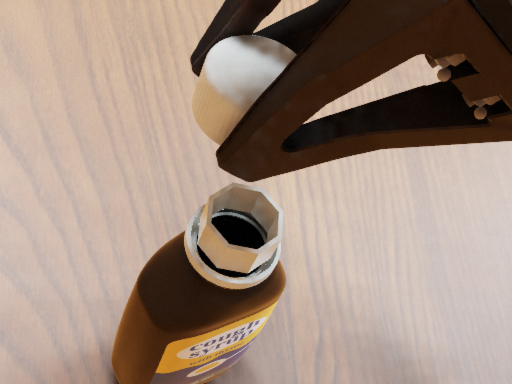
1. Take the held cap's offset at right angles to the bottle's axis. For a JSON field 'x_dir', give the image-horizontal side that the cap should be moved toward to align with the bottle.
right
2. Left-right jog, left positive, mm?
-12.5 mm
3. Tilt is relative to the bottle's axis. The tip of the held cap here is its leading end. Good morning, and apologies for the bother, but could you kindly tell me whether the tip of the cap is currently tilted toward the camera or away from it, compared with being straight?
Toward
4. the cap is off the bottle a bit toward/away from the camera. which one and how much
away, 9.5 mm
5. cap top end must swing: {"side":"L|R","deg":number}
{"side":"R","deg":2}
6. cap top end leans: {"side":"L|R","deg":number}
{"side":"L","deg":2}
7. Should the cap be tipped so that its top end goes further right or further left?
right
